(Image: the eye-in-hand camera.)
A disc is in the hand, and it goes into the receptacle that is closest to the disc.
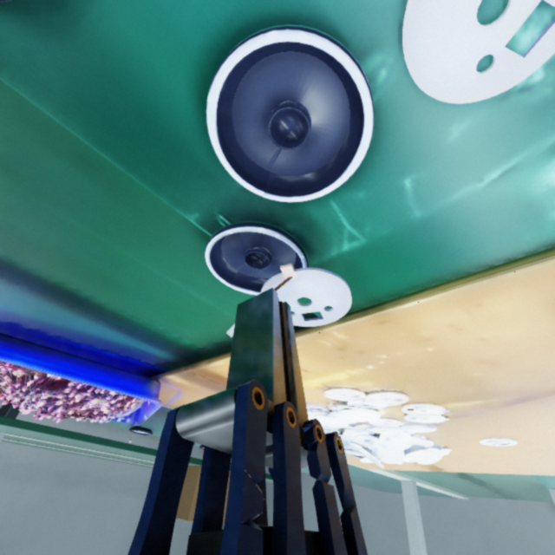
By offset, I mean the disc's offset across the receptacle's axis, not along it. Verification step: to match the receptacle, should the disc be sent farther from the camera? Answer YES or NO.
YES

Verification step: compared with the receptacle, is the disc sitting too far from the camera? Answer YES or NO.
NO

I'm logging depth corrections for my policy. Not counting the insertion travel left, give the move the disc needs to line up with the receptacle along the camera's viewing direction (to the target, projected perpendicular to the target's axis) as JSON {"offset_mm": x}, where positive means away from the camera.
{"offset_mm": 4.0}

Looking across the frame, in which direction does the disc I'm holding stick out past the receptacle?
To the right.
